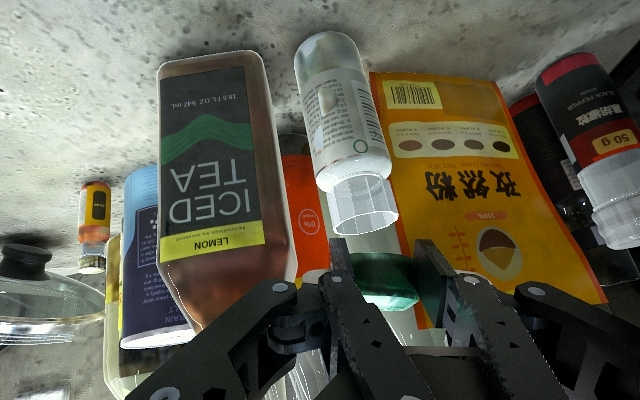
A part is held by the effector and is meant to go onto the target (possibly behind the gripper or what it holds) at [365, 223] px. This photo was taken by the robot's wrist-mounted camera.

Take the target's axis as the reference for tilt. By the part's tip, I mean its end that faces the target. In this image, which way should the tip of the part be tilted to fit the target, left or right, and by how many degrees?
Left, 12.9 degrees
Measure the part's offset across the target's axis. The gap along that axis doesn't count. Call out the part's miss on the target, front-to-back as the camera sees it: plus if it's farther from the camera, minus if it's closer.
+2.7 mm
